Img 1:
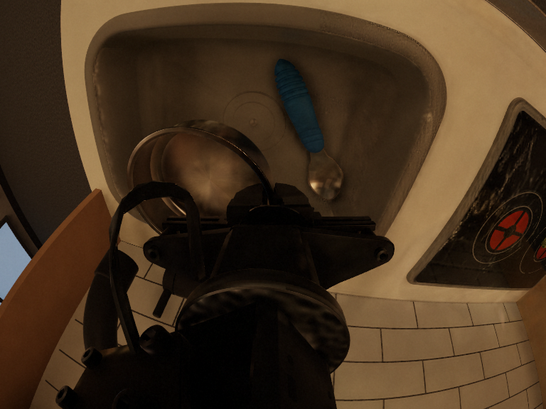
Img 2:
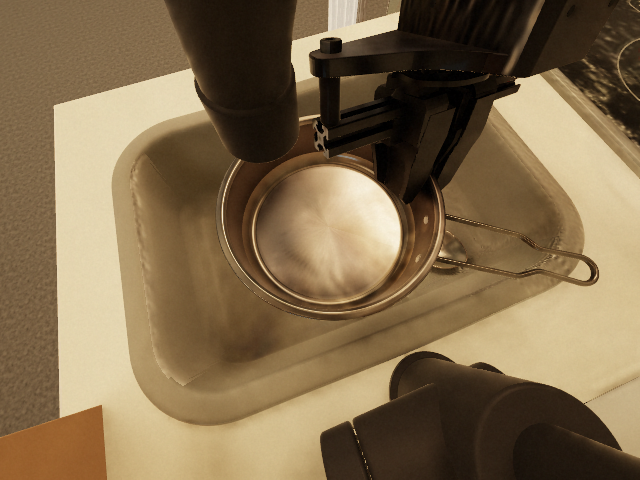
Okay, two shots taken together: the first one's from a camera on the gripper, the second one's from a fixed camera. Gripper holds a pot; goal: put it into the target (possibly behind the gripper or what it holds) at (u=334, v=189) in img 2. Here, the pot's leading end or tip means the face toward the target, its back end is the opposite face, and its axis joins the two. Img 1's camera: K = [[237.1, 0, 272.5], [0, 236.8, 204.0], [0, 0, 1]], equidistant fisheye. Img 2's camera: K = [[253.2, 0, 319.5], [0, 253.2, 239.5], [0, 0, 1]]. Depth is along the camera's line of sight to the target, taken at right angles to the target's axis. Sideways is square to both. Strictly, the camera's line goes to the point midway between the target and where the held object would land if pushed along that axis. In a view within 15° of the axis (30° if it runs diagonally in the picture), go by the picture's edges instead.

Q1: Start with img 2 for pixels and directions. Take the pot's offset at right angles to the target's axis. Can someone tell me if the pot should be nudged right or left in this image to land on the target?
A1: It should be nudged right.

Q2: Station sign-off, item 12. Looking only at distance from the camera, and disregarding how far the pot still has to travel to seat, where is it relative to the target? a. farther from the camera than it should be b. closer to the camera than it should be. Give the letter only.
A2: b

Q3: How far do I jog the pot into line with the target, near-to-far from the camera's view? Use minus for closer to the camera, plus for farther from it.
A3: +23.8 mm

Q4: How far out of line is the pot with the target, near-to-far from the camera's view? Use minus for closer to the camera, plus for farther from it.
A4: -23.8 mm
